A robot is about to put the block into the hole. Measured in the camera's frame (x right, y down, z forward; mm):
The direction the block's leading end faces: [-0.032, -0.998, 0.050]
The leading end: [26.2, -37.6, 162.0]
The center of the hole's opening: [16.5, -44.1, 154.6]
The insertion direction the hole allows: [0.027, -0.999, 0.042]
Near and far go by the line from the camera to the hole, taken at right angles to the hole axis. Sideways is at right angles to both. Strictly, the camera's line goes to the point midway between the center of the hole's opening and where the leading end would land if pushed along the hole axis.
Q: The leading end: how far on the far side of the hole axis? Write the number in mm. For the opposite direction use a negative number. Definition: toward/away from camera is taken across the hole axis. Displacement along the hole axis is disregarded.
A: 9
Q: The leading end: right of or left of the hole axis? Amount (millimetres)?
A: right, 9 mm
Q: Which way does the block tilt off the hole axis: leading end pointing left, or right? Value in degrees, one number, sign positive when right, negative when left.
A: -3
